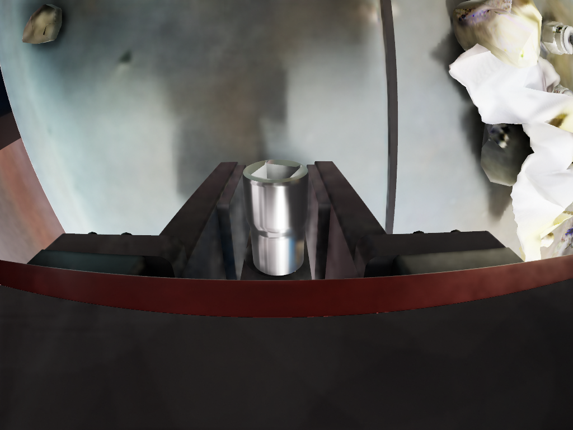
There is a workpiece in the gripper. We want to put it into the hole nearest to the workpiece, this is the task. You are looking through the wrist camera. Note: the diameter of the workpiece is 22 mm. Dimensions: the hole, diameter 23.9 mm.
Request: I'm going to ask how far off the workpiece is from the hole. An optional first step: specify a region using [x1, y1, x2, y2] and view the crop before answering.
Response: [180, 140, 360, 320]
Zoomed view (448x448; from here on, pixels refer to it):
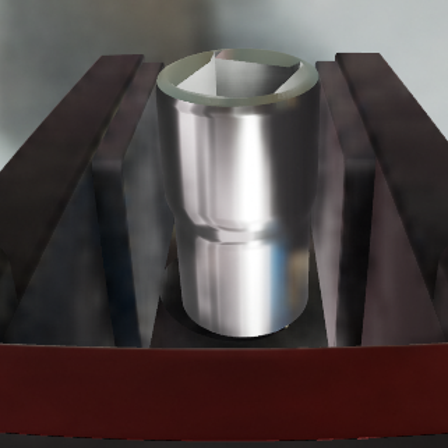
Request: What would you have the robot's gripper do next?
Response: Tilt the workpiece's back end 8° right and 3° closer to the camera, pivoting on its leading end. Shift the workpiece 2.5 mm left and 5.3 mm farther from the camera. Then push it straight in.
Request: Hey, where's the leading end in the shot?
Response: (245, 299)
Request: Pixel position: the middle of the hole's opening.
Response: (231, 290)
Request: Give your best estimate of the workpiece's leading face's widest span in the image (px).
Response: 125
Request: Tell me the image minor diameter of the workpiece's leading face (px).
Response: 78
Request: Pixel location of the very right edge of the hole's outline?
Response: (302, 299)
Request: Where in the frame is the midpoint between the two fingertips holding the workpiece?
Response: (241, 145)
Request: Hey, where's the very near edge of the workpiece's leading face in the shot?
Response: (239, 340)
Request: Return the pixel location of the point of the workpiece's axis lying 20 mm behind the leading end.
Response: (241, 189)
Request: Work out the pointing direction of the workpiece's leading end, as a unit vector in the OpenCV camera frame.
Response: [0.01, 0.87, 0.49]
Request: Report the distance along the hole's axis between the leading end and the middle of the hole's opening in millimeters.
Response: 3.2 mm
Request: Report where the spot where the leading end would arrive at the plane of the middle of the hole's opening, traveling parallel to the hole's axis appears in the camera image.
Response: (243, 313)
